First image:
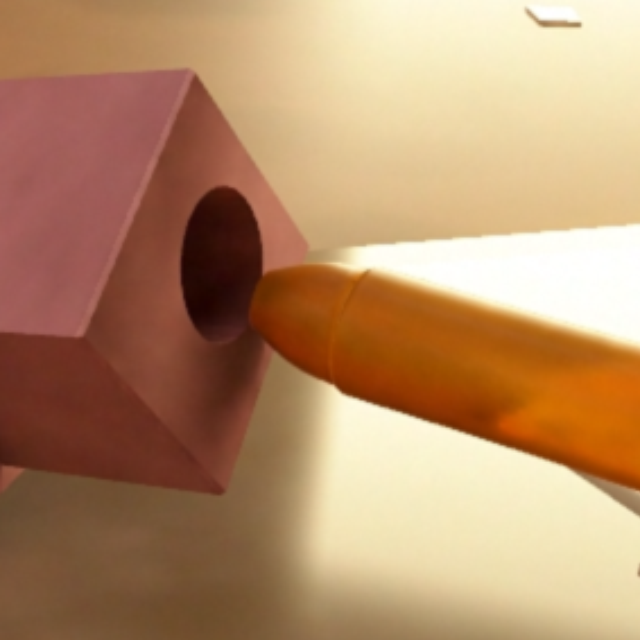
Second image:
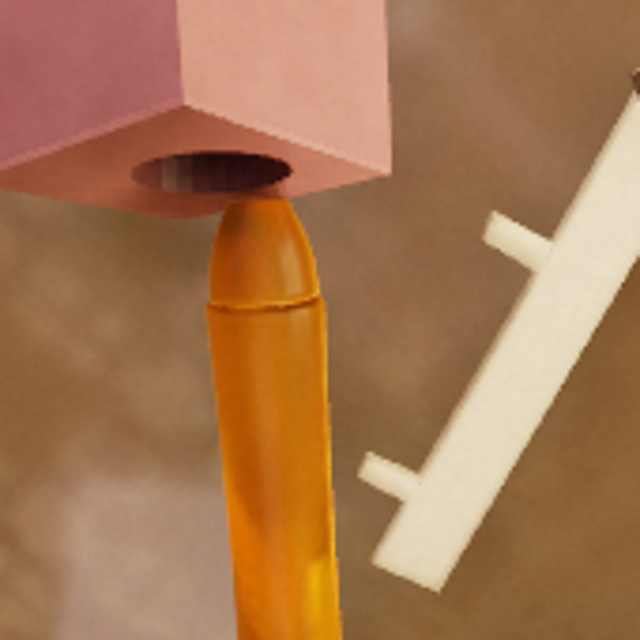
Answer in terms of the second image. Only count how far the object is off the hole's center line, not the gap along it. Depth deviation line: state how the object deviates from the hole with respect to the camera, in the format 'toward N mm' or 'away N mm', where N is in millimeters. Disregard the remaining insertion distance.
away 5.0 mm
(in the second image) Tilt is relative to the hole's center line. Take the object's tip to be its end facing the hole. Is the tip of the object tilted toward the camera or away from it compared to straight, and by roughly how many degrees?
Toward the camera, 14°
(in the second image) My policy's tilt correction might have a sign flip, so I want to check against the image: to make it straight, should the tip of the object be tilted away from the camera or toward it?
The tip should be tilted away from the camera.
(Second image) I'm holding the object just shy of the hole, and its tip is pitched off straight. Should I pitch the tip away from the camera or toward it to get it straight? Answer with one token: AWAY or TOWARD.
AWAY
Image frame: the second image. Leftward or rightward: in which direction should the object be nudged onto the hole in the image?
Leftward
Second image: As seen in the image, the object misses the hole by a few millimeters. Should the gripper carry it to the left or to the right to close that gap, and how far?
To the left, 4.6 mm
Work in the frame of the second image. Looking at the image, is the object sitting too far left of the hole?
No
